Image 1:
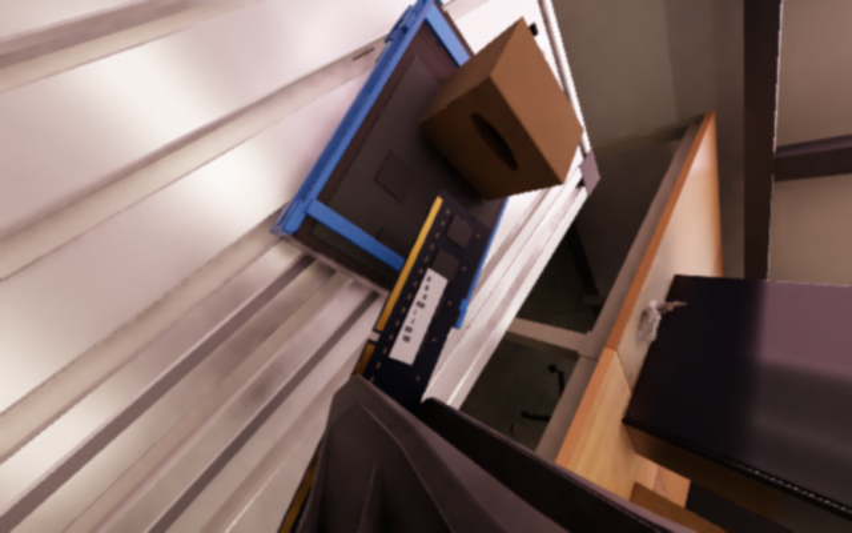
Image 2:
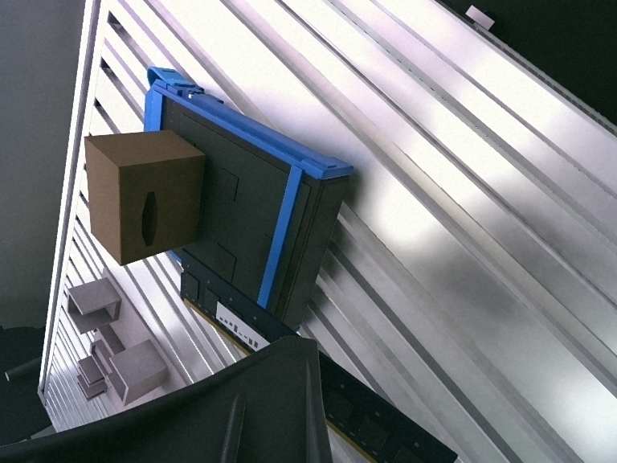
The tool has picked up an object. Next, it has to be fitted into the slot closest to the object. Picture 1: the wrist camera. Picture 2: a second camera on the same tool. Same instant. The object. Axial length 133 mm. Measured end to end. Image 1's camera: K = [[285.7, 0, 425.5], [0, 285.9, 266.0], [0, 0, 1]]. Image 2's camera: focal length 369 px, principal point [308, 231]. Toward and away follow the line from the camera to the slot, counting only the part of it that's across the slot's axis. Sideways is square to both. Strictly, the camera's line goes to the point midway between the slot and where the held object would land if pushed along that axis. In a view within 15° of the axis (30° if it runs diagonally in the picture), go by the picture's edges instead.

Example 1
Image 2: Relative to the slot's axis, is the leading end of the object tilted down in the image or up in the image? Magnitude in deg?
down, 5 degrees
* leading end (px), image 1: [466, 210]
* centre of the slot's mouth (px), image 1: [496, 143]
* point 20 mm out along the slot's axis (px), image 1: [480, 177]
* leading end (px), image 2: [182, 274]
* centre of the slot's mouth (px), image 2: [149, 220]
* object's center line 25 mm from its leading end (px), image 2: [216, 301]
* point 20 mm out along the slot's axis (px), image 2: [170, 239]
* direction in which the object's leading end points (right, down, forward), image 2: [-0.77, -0.44, 0.45]
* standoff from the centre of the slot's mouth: 42.2 mm
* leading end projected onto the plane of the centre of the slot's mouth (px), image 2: [137, 229]
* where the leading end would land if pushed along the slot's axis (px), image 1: [504, 132]

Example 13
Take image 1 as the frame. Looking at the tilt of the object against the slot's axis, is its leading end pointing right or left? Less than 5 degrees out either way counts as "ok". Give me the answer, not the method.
ok

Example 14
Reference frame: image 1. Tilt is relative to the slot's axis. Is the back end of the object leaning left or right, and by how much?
Right, 2°
